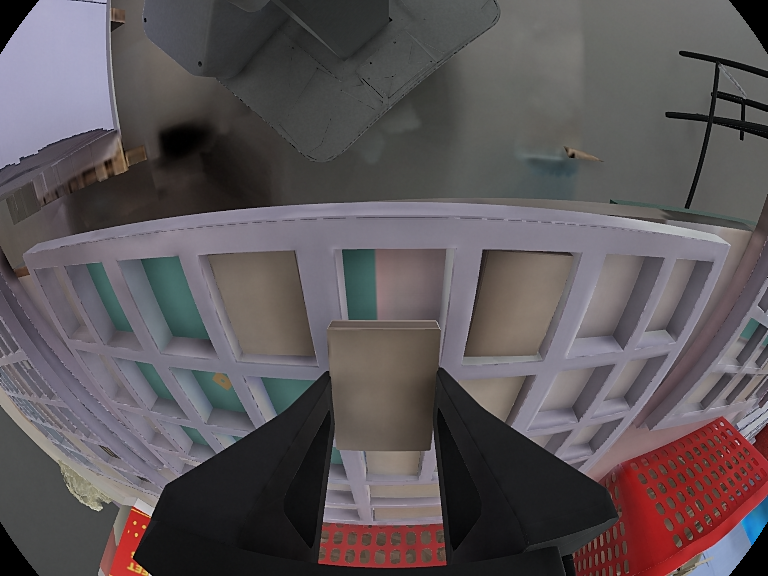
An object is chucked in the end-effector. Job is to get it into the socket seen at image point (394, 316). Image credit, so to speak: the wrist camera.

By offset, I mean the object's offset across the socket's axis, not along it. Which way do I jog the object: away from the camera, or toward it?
toward
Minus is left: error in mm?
-3.8 mm
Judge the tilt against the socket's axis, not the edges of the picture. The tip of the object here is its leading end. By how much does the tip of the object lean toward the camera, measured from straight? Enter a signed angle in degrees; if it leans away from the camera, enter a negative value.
-20.3°
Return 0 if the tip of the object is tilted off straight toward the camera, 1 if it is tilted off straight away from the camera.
1
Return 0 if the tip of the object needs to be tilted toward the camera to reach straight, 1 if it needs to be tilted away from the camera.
0
